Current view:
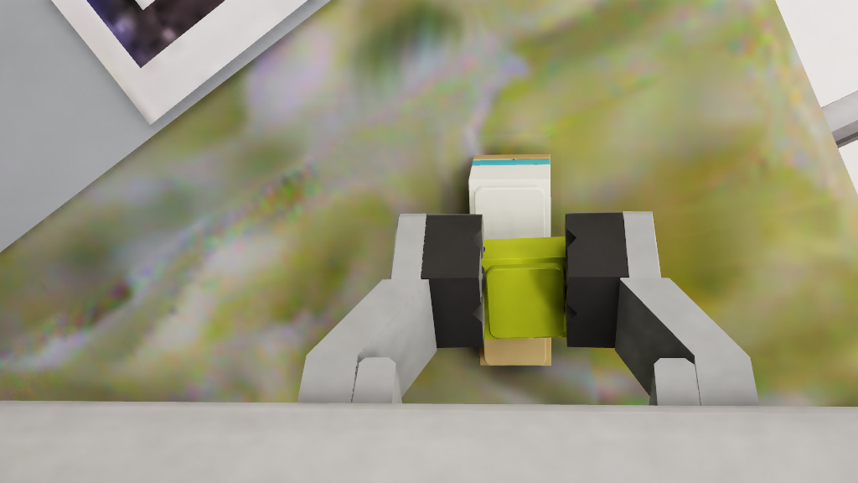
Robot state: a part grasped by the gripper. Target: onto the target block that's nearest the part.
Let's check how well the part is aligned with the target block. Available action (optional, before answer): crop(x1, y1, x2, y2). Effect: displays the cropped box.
crop(420, 170, 630, 380)
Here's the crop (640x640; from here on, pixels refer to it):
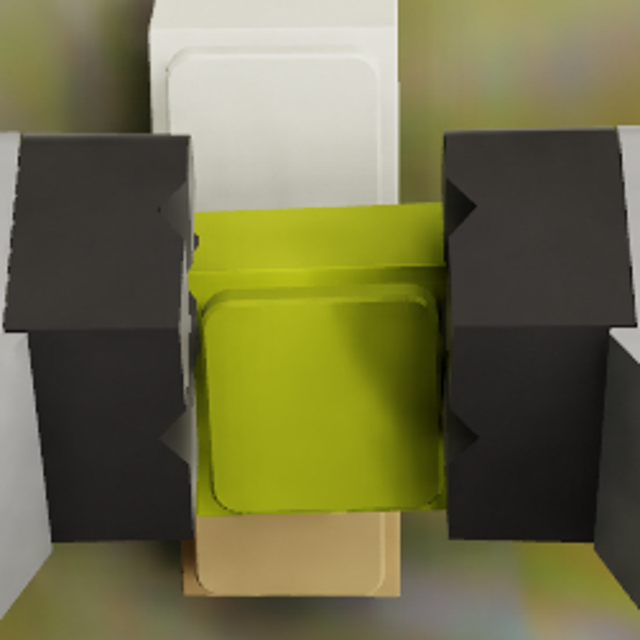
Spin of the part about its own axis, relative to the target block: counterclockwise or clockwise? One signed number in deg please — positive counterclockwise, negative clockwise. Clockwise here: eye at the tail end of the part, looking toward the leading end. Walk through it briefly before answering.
Across its leading end, its midline runs from (195, 330) to (454, 321)
Matched to the target block, that would run from (194, 326) to (454, 325)
So it's rolled about 2° counterclockwise
Answer: 2
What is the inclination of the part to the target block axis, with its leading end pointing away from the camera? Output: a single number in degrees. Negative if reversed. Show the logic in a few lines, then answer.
Leading end at (324, 325)
10 mm back along its center line: (322, 396)
If it were straight, that would be at (321, 394)
The difference has a component of 2.0 px away from the camera
At about 15.7 px/mm, that's 2.0 / 15.7 = 0.1 mm
Its tail end leans asin(0.1 / 10) = 1° that way, so its leading end points towards the camera
Answer: -1
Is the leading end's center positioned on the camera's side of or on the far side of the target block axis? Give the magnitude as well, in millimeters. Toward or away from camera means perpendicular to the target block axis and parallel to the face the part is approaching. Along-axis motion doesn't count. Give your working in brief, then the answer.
Leading end at (324, 325), target block at (274, 215)
Gap along the axis ≈ 10.9 mm
Pushed straight on, it lands at (326, 258)
Its miss has a component of 39.1 px away from the camera
Scale that way ≈ 14.5 px/mm
Offset = 39.1 / 14.5 = 2.7 mm
Answer: far side, 2.7 mm
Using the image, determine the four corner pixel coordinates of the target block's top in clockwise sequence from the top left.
(162, 55), (381, 52), (383, 370), (172, 371)
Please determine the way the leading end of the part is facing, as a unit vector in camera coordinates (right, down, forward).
[0.09, -0.38, 0.92]
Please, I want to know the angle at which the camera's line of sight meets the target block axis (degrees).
22°
